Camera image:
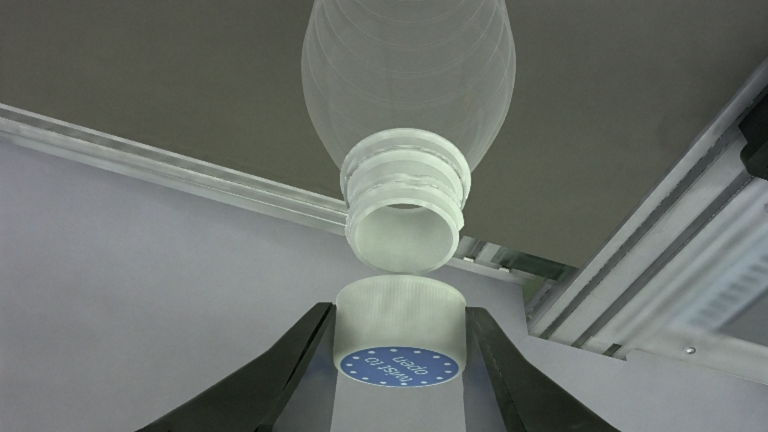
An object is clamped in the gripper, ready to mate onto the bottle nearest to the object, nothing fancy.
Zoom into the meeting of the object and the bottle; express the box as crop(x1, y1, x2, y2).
crop(280, 150, 540, 410)
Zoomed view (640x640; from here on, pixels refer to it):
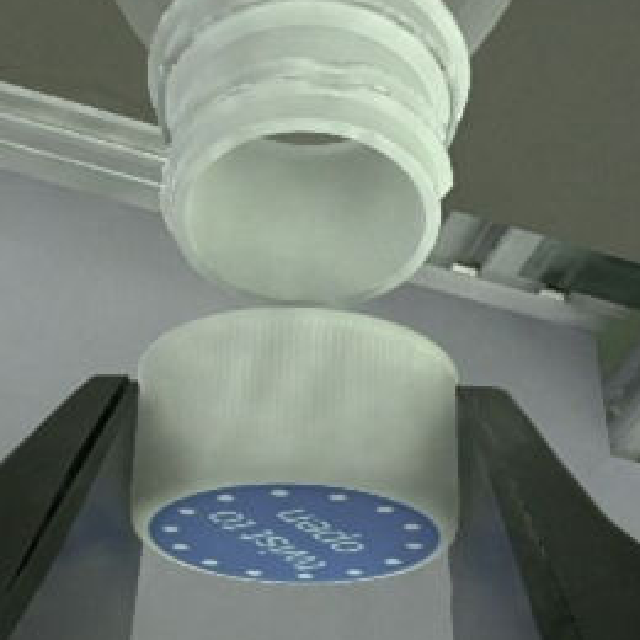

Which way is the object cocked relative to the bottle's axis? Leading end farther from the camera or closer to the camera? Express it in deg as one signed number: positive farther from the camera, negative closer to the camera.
-14

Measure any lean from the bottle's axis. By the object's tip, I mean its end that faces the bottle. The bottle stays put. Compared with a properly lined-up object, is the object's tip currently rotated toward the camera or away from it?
The tip is rotated 14° toward the camera.

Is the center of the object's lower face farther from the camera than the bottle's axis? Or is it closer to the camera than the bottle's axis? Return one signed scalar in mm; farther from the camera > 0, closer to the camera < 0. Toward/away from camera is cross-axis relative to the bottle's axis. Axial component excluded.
15.0

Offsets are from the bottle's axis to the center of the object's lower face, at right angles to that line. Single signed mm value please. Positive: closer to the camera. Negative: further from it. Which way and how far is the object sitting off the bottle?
-15.0
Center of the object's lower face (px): [297, 379]
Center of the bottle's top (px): [304, 222]
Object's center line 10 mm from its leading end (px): [294, 479]
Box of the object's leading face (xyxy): [138, 305, 458, 441]
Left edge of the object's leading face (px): [138, 374]
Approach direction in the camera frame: [0.04, -0.69, 0.72]
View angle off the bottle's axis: 46 degrees
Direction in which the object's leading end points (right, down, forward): [0.04, -0.84, 0.54]
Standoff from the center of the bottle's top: 6.2 mm
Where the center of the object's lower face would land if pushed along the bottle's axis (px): [299, 329]
